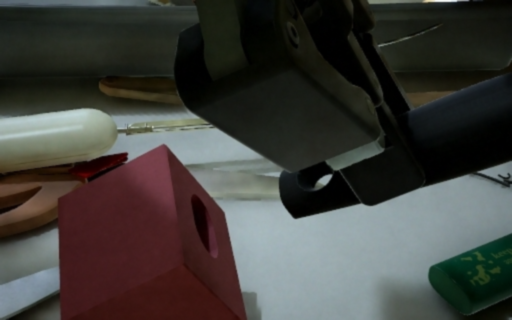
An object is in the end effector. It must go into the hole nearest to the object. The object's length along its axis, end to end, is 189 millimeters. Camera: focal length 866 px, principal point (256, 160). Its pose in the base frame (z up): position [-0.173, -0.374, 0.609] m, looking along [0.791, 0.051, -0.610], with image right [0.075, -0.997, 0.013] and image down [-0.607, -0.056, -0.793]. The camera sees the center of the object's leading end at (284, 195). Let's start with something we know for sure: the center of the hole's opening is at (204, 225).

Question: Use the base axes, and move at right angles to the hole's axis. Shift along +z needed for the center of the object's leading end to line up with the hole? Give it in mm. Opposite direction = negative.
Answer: +7
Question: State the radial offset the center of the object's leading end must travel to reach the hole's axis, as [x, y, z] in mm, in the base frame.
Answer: [-6.5, 2.8, 7.4]
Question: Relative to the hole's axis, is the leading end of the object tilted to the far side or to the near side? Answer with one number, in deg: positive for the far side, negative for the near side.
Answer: +7
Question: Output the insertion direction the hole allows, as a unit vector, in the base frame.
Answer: [-0.17, 0.86, -0.48]
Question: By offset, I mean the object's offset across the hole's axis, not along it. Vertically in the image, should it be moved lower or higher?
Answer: Higher
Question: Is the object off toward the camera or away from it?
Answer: away
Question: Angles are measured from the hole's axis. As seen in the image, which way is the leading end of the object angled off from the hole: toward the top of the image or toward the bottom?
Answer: top
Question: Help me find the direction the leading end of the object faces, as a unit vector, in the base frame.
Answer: [-0.01, 0.88, -0.47]
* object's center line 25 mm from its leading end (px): (352, 171)
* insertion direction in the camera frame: [-0.88, 0.44, 0.20]
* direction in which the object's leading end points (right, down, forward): [-0.89, 0.33, 0.33]
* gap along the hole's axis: 27 mm
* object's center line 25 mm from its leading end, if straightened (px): (350, 163)
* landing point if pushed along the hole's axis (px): (215, 229)
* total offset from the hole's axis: 10 mm
